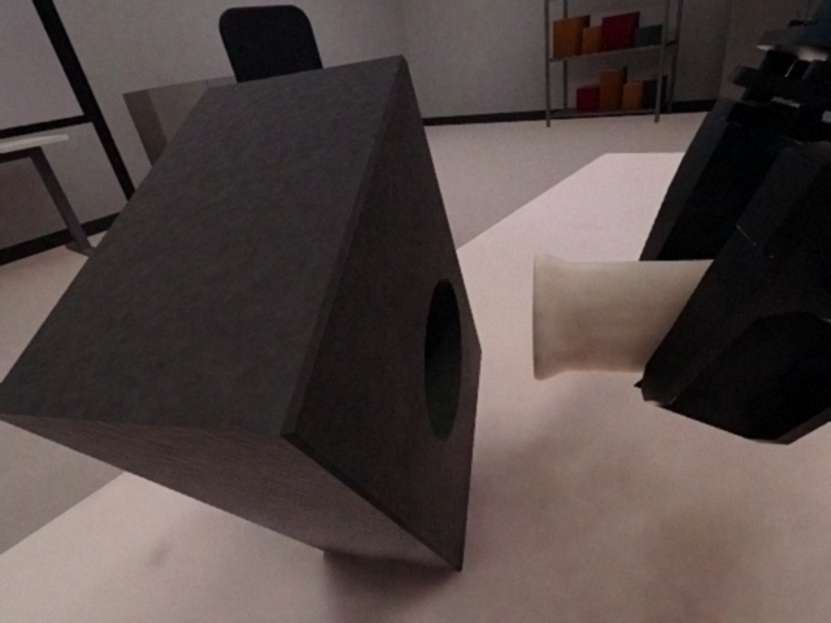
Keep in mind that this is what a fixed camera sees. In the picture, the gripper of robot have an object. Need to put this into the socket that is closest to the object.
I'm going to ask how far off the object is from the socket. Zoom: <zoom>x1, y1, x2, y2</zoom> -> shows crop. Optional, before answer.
<zoom>340, 120, 750, 530</zoom>
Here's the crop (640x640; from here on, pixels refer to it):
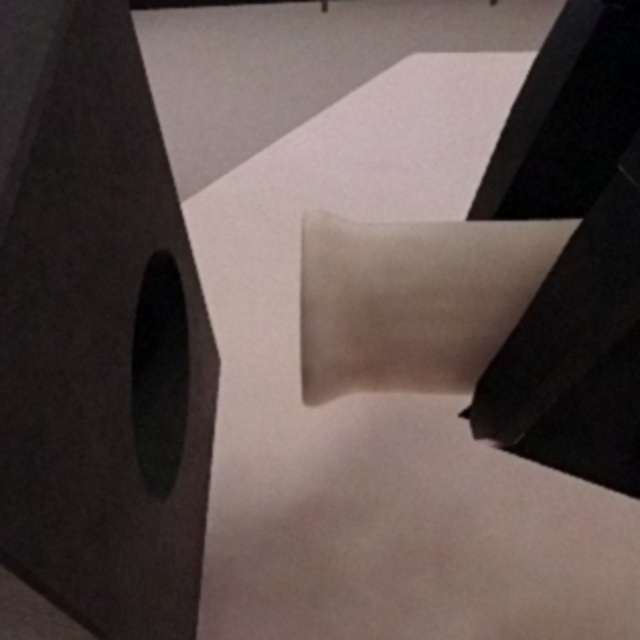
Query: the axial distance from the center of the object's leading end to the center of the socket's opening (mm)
16.8
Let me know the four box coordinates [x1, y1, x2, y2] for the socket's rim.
[131, 247, 189, 504]
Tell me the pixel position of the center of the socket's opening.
[165, 373]
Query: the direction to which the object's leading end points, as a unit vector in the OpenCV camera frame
[-0.96, -0.01, 0.27]
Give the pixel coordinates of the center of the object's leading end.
[303, 307]
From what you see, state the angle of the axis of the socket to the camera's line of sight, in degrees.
77
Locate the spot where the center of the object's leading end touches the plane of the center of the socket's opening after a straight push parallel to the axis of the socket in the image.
[191, 307]
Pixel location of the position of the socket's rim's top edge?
[165, 248]
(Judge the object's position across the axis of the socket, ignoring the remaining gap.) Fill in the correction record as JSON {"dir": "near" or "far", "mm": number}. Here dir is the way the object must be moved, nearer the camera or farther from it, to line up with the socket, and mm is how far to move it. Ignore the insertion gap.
{"dir": "near", "mm": 18.4}
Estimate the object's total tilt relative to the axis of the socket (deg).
1
